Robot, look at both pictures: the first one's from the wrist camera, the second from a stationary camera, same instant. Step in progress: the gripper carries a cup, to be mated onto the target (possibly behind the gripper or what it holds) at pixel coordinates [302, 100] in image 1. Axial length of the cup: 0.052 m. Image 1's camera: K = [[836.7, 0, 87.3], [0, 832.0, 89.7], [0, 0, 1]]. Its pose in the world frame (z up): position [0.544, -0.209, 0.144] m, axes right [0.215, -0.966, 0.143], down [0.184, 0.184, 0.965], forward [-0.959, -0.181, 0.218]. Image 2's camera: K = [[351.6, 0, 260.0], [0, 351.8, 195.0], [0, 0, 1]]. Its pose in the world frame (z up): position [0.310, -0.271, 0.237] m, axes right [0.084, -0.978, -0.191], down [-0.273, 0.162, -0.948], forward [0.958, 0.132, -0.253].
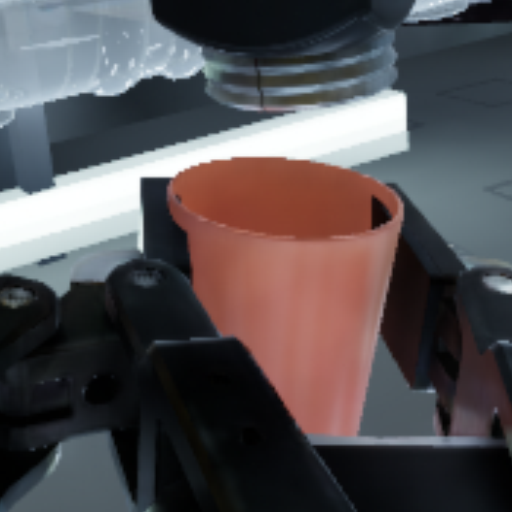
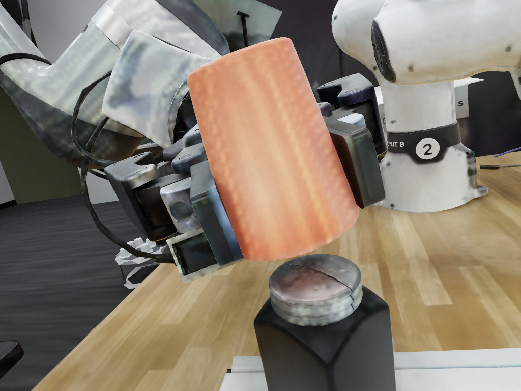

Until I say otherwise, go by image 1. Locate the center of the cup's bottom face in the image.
[282, 190]
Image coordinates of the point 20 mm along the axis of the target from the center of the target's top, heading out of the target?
[312, 211]
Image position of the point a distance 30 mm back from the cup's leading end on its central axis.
[274, 343]
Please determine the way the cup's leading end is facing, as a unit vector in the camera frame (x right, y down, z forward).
[0.00, -0.97, -0.23]
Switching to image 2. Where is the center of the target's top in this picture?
[311, 266]
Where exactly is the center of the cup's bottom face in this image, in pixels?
[294, 226]
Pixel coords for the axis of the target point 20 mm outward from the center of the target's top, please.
[301, 210]
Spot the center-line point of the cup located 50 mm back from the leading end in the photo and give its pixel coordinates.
[239, 64]
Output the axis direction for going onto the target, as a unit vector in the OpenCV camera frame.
[0.19, 0.95, 0.25]
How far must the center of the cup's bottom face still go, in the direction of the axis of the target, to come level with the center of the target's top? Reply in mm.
16.9 mm
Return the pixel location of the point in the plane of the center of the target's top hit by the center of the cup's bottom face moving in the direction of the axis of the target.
[302, 274]
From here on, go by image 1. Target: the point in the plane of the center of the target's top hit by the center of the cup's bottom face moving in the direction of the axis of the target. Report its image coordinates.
[273, 98]
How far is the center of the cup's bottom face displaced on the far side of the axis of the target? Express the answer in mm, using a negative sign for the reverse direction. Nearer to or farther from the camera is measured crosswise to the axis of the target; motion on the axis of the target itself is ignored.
3.2
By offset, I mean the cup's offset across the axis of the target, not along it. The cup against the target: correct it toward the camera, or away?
toward the camera
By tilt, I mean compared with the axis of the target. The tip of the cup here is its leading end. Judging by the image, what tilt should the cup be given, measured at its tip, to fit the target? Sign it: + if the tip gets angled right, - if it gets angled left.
-8°
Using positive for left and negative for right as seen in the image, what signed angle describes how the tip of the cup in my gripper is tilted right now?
-8°
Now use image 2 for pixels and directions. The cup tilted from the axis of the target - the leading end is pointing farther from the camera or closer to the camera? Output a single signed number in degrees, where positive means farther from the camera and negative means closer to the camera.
2
